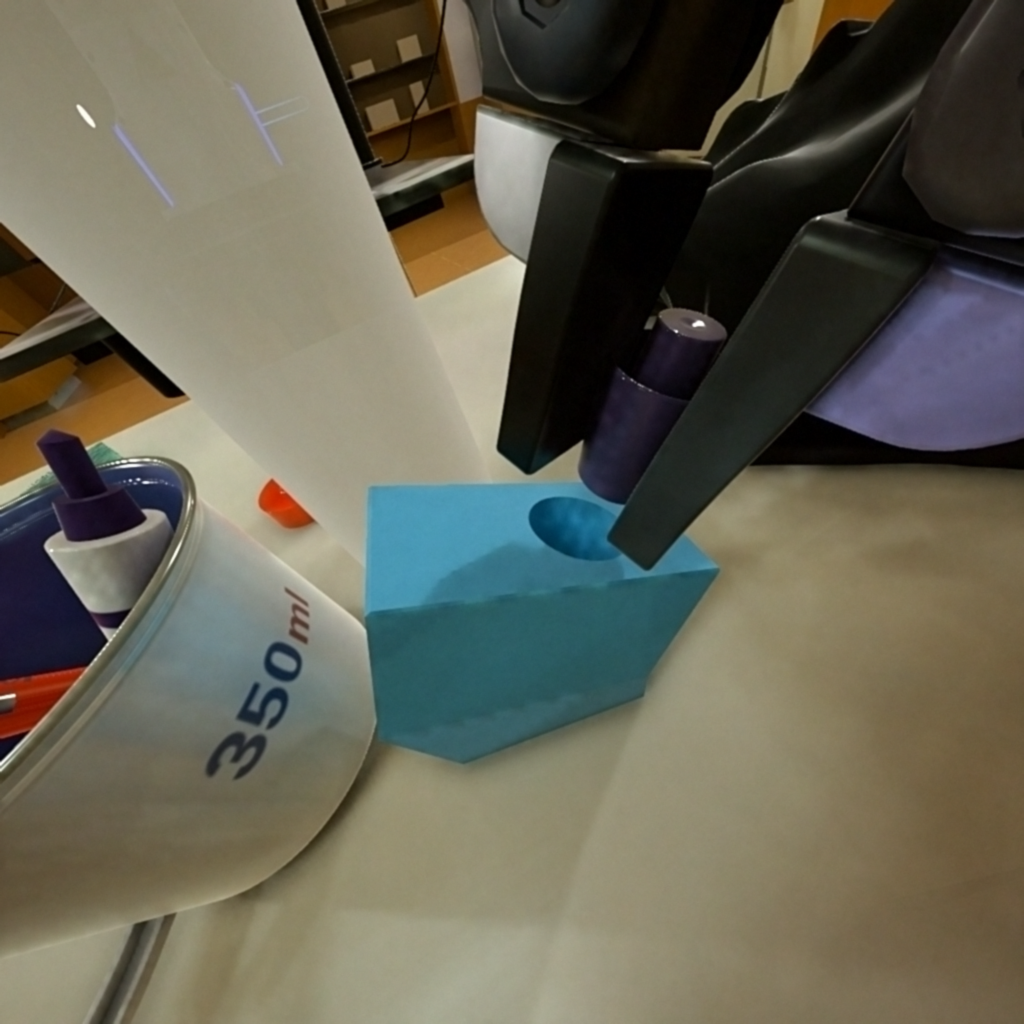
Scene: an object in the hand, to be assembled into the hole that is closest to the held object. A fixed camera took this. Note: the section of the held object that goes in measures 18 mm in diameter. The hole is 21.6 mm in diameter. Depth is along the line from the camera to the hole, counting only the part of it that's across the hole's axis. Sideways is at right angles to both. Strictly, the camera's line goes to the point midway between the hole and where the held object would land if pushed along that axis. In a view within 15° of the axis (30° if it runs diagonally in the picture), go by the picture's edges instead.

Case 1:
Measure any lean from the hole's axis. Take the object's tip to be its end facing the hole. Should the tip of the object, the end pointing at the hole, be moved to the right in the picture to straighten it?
Yes
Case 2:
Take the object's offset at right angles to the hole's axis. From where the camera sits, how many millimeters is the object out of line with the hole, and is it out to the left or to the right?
3.6 mm, to the right
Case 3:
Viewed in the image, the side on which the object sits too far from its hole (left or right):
Right
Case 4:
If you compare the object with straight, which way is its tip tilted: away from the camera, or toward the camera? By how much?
Away from the camera, 17.7 degrees
